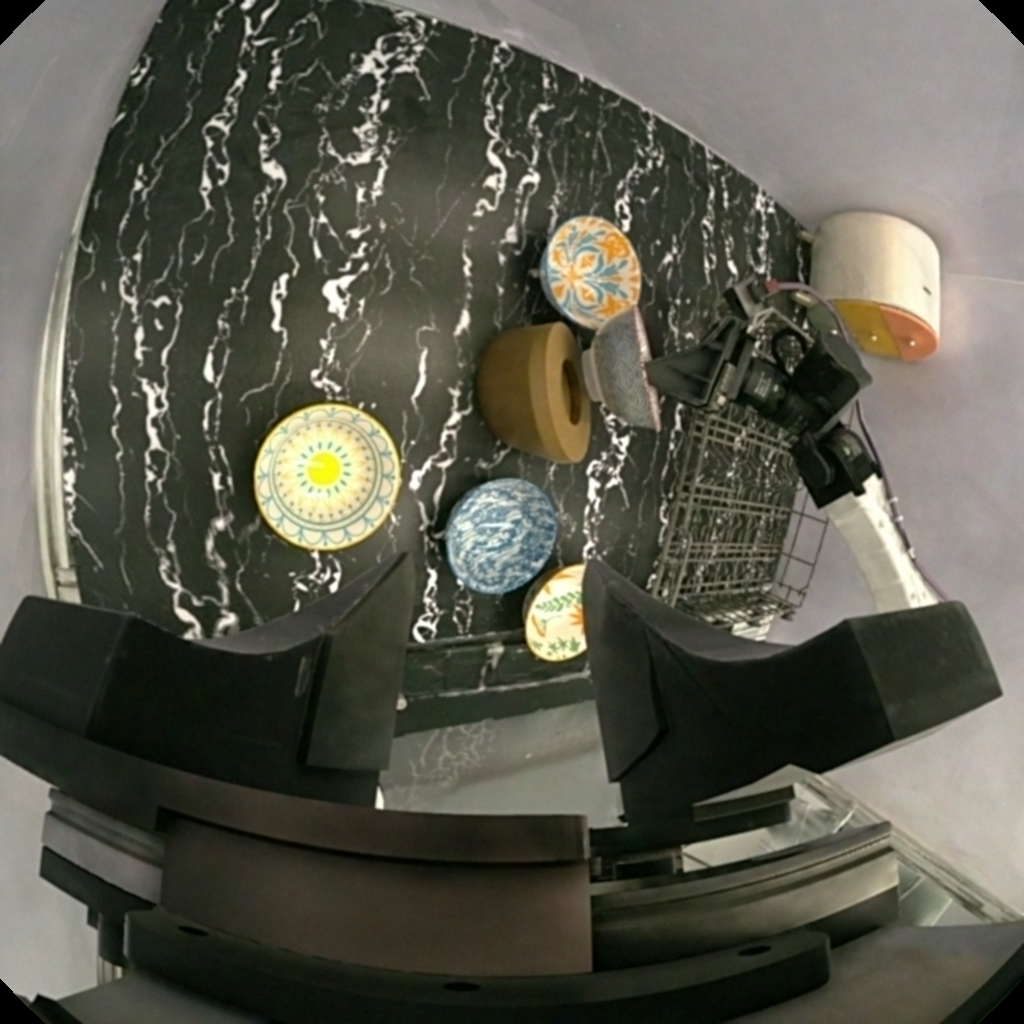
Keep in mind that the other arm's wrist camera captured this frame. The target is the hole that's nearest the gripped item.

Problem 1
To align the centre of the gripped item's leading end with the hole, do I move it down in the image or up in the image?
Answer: down
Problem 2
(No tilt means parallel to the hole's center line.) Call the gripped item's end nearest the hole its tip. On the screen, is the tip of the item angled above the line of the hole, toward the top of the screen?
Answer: No
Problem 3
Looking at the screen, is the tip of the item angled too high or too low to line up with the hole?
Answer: Too low
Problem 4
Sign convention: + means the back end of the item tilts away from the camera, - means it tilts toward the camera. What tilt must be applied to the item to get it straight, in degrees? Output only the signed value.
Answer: -3
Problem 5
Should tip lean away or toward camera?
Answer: away
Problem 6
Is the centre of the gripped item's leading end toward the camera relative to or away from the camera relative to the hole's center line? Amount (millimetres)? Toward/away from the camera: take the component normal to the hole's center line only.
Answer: Hard to tell from this view: somewhere between 14 mm away and 28 mm away. I'd look again from closer, or from another side.
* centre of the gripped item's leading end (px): (588, 376)
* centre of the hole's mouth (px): (571, 391)
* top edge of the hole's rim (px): (566, 358)
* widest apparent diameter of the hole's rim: 68 px
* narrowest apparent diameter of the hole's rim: 19 px
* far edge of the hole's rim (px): (580, 390)
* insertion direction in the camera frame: [-0.91, 0.03, 0.42]
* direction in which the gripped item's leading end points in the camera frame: [-0.92, 0.10, 0.38]
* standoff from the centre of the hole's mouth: 14 mm
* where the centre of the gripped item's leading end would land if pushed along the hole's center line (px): (574, 377)
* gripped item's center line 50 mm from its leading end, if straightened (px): (640, 370)
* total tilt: 4 degrees
